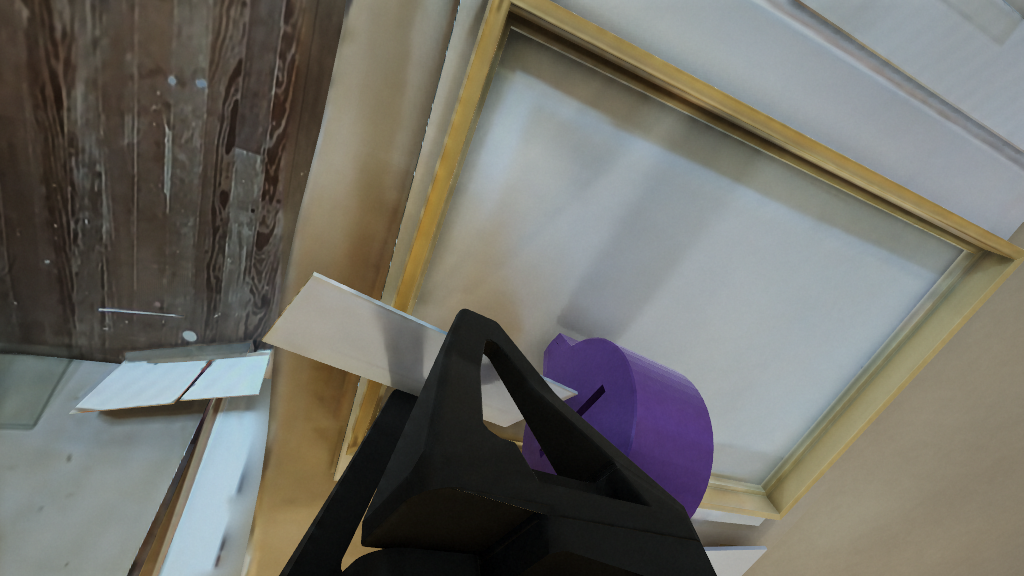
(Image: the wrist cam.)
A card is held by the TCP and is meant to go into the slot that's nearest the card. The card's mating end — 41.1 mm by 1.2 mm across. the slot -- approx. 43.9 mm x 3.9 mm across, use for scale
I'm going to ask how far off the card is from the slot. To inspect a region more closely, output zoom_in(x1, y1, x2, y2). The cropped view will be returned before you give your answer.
zoom_in(190, 96, 670, 576)
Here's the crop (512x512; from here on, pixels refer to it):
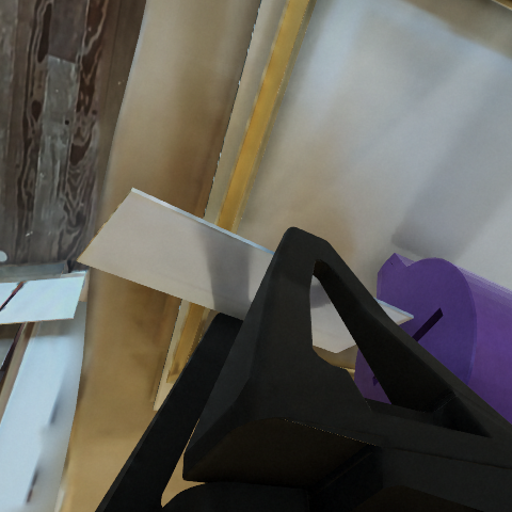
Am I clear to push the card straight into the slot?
No. Tilt the card's tail end 9.5 degrees to the far side, pivoting on its leading end. Roll it 17.0 degrees counterclockwise, as seen from its tail end. Then push it straight in.
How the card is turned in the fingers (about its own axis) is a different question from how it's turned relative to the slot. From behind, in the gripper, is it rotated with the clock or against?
with
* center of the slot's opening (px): (405, 348)
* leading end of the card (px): (372, 335)
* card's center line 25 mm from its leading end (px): (317, 314)
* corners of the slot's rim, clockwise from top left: (440, 307), (443, 315), (373, 386), (372, 378)
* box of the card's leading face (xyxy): [336, 315, 414, 353]
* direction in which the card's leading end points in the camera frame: [0.76, 0.43, 0.49]
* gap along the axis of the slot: 14.4 mm
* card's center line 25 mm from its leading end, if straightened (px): (311, 314)
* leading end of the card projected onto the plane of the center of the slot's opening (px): (404, 347)
